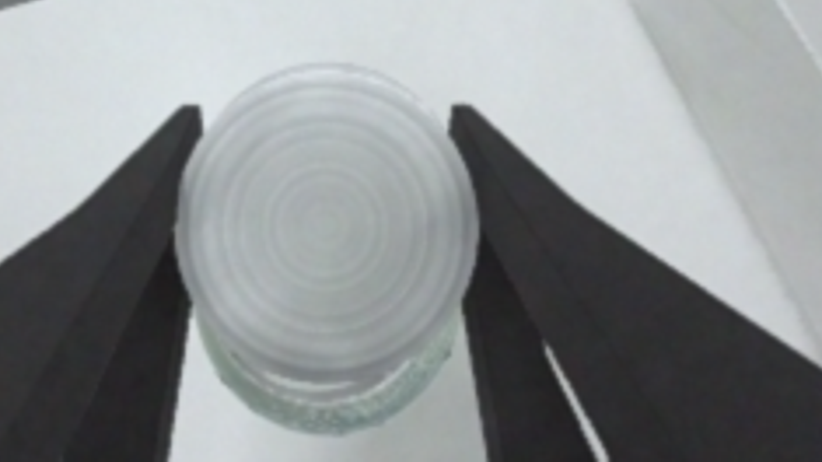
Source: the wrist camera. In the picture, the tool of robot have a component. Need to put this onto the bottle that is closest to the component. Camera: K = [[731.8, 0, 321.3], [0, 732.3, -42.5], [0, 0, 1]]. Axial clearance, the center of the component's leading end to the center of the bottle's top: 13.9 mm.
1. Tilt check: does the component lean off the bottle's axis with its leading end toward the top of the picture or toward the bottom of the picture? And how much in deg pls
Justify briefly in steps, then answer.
Leading end at x=327, y=201
10 mm back along its center line: x=325, y=220
If it were straight, that would be at x=323, y=191
The difference has a component of 29.0 px toward the bottom of the picture
At about 7.91 px/mm, that's 29.0 / 7.91 = 3.7 mm
Its back end leans asin(3.7 / 10) = 22° that way, so its leading end points toward the top of the picture
=> 22° up
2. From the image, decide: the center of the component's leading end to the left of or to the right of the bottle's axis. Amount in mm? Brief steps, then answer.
Leading end at x=327, y=201, bottle at x=315, y=264
Gap along the axis ≈ 13.9 mm
Pushed straight on, it lands at x=331, y=213
Its miss has a component of 16.5 px right
Scale that way ≈ 6.23 px/mm
Offset = 16.5 / 6.23 = 2.6 mm
=> 2.6 mm right
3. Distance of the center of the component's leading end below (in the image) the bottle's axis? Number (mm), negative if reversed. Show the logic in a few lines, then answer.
Leading end at x=327, y=201, bottle at x=315, y=264
Gap along the axis ≈ 13.9 mm
Pushed straight on, it lands at x=331, y=213
Its miss has a component of 50.9 px toward the top of the picture
Scale that way ≈ 6.66 px/mm
Offset = 50.9 / 6.66 = 7.6 mm
=> -7.6
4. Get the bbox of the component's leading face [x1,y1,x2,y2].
[189, 62, 465, 344]
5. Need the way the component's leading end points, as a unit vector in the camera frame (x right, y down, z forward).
[0.03, 0.08, 1.00]
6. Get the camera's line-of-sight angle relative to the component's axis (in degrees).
14
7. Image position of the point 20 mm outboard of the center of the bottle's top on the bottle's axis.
x=305, y=255
